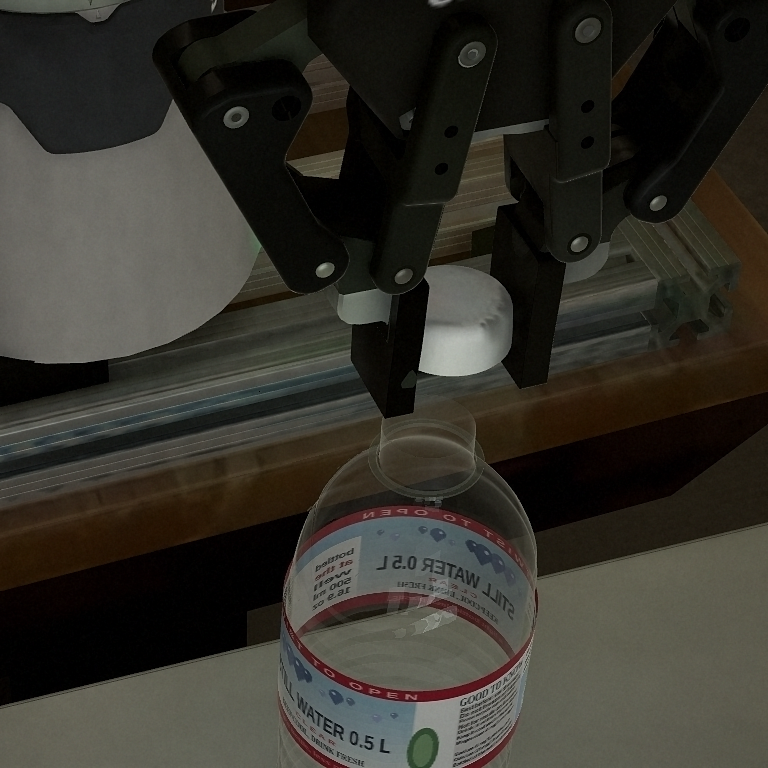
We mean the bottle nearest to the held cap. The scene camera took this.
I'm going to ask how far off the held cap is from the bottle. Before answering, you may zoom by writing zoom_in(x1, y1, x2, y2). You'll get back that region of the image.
zoom_in(280, 260, 550, 530)
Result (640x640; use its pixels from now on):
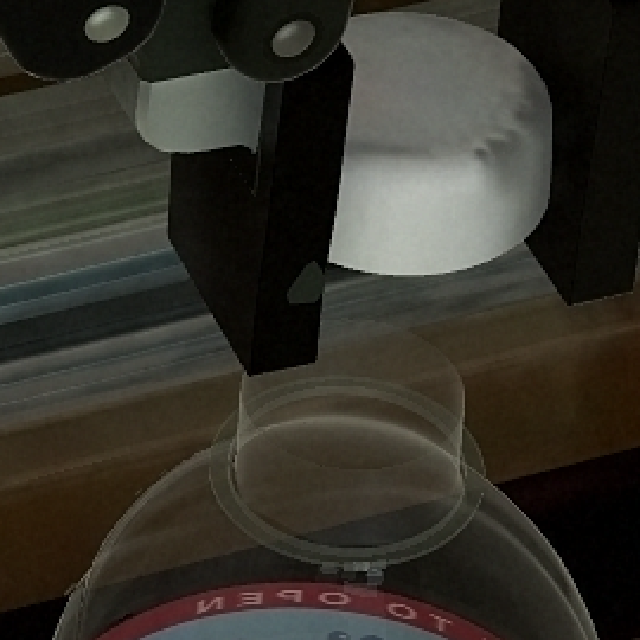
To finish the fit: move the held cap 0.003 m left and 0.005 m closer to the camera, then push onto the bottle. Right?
Not yet. That move goes the wrong way. Swing the held cap's tail end 3° closer to the camera, pivoting on its leading end. Move the held cap 0.003 m left and 0.005 m farther from the camera. Then guide it straight on.
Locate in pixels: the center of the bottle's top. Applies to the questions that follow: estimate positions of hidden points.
(352, 393)
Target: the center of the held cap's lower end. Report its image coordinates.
(399, 187)
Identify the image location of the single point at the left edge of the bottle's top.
(239, 383)
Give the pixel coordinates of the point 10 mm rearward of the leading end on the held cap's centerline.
(405, 102)
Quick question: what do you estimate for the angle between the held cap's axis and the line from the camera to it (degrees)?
53°
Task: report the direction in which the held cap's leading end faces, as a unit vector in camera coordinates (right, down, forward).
[-0.03, 0.79, 0.61]
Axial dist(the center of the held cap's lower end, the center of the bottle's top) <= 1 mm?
no
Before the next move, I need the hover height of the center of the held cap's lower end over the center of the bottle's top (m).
0.031 m
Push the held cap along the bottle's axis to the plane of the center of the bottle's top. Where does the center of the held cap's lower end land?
(379, 428)
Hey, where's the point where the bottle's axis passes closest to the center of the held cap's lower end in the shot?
(371, 153)
